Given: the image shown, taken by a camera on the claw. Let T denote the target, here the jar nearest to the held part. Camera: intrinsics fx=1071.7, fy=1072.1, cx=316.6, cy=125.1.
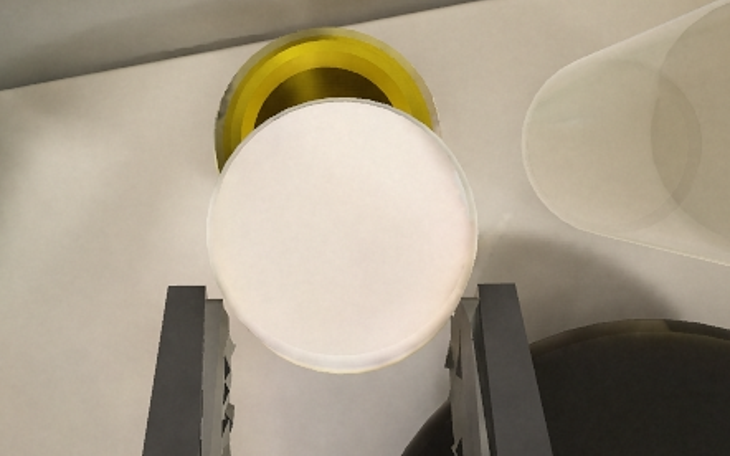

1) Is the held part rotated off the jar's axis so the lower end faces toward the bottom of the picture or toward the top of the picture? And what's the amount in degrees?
14° down

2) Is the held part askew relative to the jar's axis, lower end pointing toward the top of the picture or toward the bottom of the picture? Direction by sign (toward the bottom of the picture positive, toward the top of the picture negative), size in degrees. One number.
14

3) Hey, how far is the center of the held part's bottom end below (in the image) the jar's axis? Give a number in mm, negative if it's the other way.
13.7

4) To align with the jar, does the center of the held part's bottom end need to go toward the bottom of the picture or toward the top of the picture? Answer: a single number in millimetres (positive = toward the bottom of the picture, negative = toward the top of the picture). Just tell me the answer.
-13.7

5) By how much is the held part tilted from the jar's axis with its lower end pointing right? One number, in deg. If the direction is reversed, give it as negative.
3

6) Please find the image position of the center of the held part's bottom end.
(344, 245)

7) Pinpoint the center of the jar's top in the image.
(328, 137)

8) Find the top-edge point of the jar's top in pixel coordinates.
(328, 39)

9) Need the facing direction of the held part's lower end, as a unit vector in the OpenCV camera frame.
[0.05, 0.27, 0.96]

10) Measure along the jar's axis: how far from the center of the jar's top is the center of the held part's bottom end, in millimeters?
Hard to tell when looking along the axis: probably 0 to 14 mm. A look from the side would help.

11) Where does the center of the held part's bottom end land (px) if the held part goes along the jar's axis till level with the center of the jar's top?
(343, 240)
